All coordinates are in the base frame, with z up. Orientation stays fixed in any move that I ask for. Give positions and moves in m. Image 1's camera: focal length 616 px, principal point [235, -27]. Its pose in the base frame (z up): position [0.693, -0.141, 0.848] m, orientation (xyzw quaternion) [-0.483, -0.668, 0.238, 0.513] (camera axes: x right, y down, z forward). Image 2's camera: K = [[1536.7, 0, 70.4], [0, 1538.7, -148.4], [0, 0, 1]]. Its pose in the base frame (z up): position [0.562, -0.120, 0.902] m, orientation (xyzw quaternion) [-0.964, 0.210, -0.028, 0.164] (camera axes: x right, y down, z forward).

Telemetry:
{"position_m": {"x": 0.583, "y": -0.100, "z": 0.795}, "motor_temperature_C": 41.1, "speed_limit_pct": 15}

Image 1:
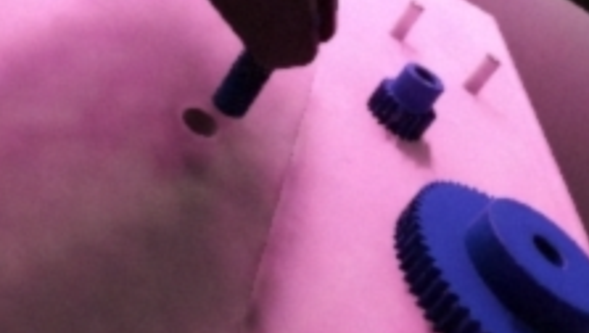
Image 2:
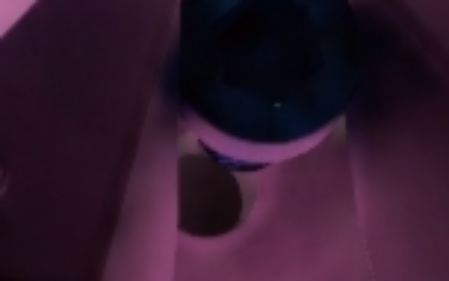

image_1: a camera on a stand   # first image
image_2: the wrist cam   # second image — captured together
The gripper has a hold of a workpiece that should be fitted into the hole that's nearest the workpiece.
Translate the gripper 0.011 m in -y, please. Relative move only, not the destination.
{"x": 0.000, "y": -0.011, "z": 0.000}
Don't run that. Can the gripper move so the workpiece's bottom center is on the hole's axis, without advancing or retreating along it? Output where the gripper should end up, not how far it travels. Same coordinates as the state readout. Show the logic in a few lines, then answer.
Now at {"x": 0.583, "y": -0.100, "z": 0.795}
Move by {"x": -0.004, "y": -0.002, "z": 0.000}
x: 0.583 - 0.004 = 0.579
y: -0.100 - 0.002 = -0.102
z: 0.795 + 0.000 = 0.795
So: {"x": 0.579, "y": -0.102, "z": 0.795}
